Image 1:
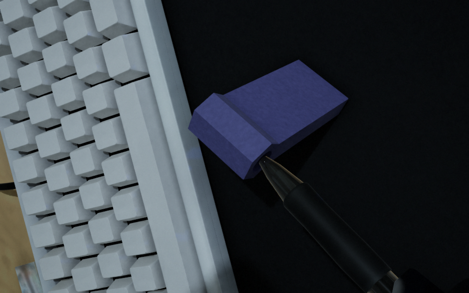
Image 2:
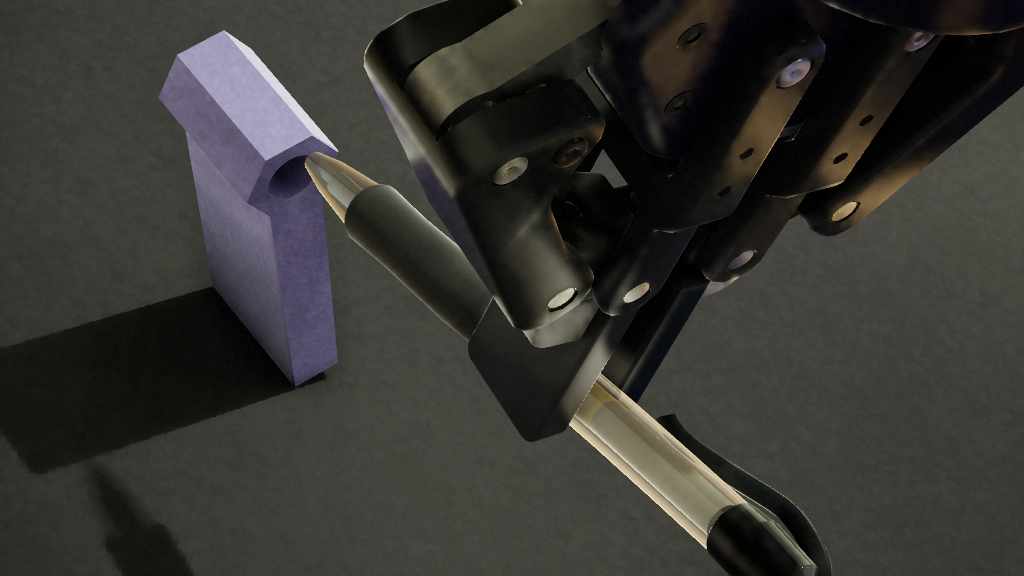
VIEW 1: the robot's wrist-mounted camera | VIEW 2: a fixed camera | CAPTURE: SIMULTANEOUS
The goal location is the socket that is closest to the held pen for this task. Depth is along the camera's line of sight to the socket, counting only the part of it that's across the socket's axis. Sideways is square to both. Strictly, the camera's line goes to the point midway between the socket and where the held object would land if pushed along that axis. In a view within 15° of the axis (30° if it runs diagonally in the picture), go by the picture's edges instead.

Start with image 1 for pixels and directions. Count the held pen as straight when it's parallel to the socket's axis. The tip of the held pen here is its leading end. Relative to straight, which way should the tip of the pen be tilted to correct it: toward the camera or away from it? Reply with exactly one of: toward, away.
toward

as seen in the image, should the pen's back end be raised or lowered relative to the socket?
it should be raised.

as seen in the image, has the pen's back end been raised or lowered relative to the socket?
it's been lowered.

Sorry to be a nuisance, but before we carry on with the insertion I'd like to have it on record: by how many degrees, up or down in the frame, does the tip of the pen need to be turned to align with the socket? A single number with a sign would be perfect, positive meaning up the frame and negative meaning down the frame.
-3.8°

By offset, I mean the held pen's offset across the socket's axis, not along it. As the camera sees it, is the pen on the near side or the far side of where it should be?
the near side

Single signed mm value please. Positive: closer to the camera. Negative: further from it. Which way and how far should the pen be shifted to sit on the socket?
-5

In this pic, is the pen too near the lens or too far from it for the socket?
Too near
